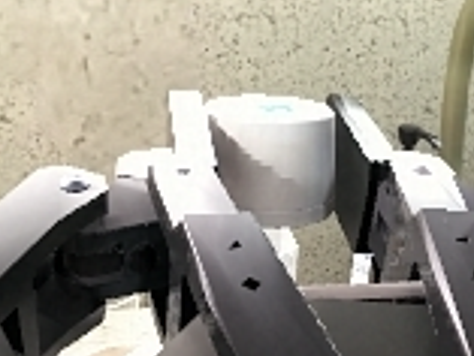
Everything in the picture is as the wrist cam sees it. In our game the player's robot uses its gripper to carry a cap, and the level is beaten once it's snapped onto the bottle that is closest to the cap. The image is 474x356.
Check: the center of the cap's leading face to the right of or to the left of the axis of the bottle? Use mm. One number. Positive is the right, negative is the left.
5
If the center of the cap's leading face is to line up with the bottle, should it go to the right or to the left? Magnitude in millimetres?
Left, 5 mm
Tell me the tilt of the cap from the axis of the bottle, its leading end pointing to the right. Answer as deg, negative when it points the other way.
0.6
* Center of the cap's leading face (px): (263, 205)
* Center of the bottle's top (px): (239, 238)
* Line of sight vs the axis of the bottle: 66.3 degrees
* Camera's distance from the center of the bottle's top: 16.7 cm
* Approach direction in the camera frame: [-0.04, 0.99, 0.17]
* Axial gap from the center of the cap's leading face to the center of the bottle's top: 7 mm
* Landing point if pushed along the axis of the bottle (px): (261, 233)
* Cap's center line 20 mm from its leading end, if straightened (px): (269, 121)
